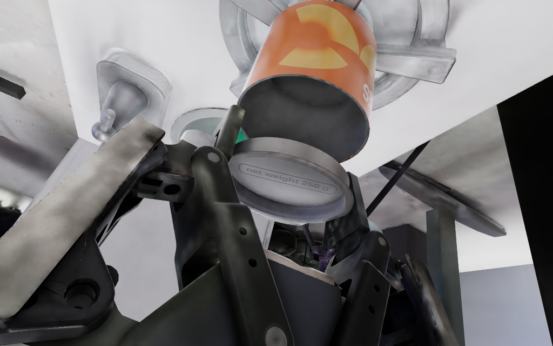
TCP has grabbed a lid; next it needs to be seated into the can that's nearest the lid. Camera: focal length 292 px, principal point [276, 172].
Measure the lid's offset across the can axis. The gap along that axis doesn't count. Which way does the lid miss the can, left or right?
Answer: left

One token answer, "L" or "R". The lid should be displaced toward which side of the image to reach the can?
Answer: R

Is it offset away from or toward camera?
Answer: Away
